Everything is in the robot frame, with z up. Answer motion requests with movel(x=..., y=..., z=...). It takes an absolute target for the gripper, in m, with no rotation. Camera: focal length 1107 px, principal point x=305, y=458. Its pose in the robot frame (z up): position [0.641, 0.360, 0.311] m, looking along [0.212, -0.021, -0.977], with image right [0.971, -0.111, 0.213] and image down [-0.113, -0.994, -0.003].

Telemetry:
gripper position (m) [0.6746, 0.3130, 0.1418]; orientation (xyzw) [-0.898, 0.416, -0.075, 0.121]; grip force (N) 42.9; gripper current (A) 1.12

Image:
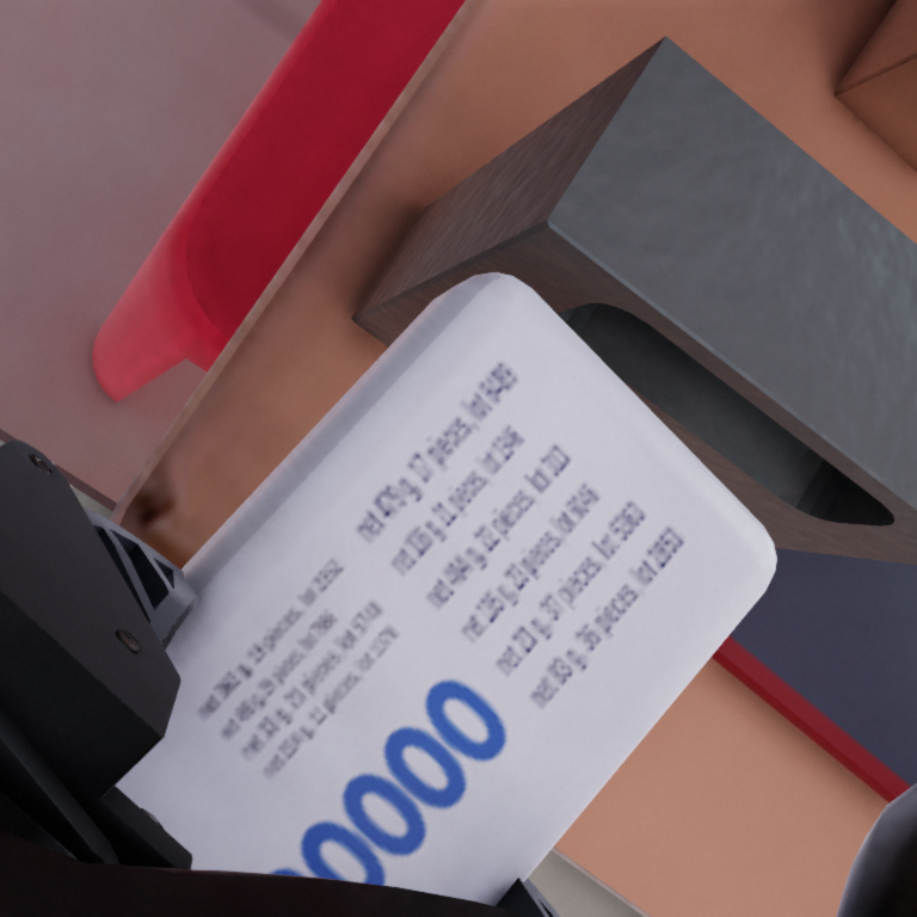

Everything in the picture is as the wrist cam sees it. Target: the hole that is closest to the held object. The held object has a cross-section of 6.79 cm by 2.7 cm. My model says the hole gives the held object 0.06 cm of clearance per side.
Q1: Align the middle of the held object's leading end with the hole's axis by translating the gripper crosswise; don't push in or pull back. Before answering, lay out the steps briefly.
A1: Now at [0.6746, 0.3130, 0.1418]
Move by [0.0181, -0.0155, -0.0174]
x: 0.6746 + 0.0181 = 0.6927
y: 0.3130 - 0.0155 = 0.2975
z: 0.1418 - 0.0174 = 0.1244
Answer: movel(x=0.6927, y=0.2975, z=0.1244)
